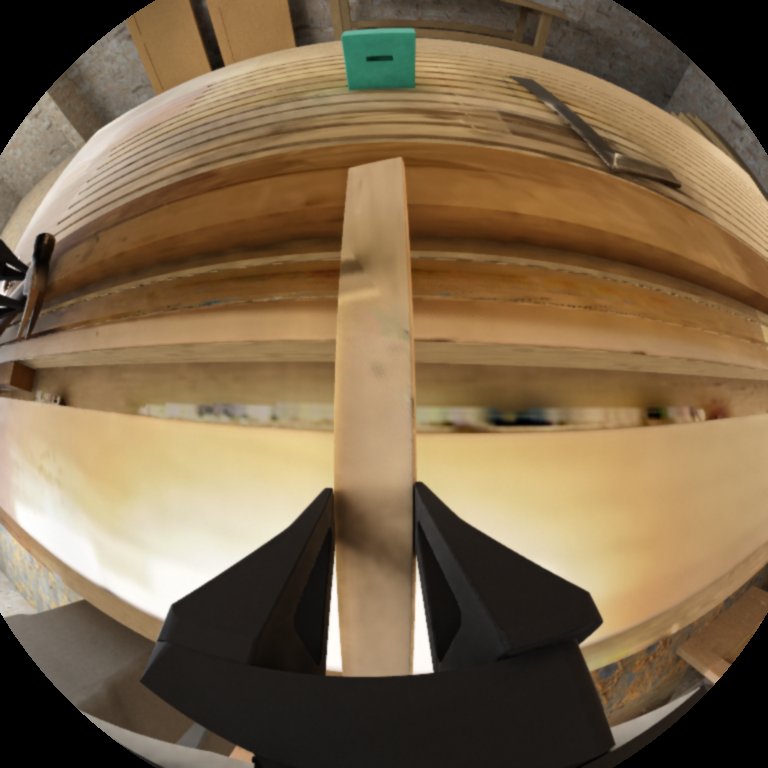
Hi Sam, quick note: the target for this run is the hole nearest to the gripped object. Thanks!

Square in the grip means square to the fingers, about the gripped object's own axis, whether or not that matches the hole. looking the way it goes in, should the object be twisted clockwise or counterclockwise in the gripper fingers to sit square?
clockwise
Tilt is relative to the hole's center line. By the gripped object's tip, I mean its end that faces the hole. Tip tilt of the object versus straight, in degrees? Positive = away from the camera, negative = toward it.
-3°
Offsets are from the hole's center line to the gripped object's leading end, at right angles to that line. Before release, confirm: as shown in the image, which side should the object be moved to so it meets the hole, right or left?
Left
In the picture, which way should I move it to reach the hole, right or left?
left
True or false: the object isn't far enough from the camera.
True
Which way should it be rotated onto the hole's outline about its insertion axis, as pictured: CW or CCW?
CW
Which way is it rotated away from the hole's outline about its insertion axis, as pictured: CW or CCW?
CCW
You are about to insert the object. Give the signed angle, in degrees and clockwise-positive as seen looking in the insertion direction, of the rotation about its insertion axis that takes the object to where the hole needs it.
+14°
